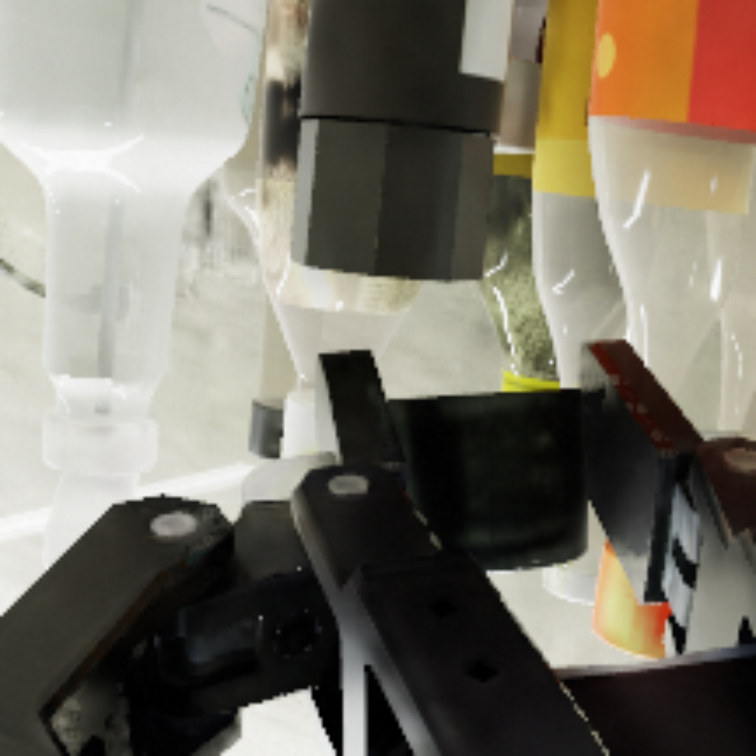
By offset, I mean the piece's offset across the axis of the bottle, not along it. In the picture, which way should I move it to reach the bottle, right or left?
left
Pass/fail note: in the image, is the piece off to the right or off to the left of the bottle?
Off to the right
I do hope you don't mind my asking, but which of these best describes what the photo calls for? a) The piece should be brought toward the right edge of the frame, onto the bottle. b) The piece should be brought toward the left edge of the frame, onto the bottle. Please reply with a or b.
b
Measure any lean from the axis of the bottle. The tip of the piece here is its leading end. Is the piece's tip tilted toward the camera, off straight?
No.
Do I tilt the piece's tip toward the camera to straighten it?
Yes.
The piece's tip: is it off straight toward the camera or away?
Away, by 11.2°.
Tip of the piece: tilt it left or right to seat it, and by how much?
Right by 9.6°
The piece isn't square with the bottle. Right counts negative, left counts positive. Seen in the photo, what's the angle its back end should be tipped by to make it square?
9.6°
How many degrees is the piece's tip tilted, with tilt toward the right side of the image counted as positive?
-9.6°
